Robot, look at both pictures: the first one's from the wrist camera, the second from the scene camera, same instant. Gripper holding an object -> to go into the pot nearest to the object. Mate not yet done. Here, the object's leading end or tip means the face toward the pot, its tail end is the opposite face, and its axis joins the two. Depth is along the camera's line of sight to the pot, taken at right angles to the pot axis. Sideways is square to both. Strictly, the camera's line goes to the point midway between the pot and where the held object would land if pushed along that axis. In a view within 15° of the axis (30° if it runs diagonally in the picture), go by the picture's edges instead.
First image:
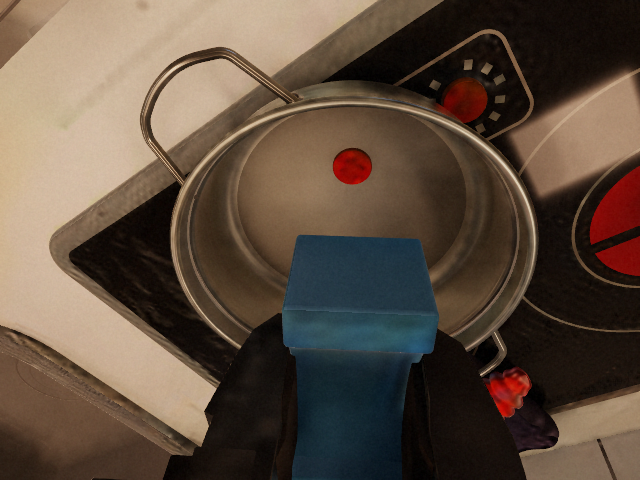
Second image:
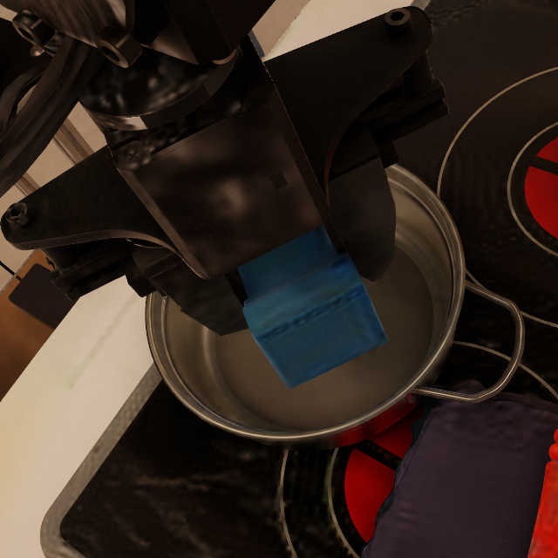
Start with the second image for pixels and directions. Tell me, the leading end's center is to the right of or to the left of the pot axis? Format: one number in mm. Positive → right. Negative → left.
0.8
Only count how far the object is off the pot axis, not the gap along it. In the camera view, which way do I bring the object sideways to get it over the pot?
To the left
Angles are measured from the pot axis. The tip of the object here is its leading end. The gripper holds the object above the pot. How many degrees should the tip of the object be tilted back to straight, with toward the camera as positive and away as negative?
-6.4°
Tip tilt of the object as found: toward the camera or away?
As found, the tip is tilted 6.4° toward the camera.
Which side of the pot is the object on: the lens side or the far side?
the lens side
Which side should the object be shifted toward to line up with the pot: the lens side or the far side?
the far side
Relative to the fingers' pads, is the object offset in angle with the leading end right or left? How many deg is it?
Left, 0.4°
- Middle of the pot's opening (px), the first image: [349, 272]
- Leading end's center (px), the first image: [352, 333]
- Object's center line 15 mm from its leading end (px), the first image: [352, 376]
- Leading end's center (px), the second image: [301, 283]
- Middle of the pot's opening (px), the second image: [296, 280]
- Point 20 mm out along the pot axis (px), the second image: [277, 247]
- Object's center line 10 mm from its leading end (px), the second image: [290, 263]
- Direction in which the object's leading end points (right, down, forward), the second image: [0.32, 0.56, 0.77]
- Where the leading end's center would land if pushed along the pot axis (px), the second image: [313, 304]
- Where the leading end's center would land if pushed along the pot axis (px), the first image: [353, 299]
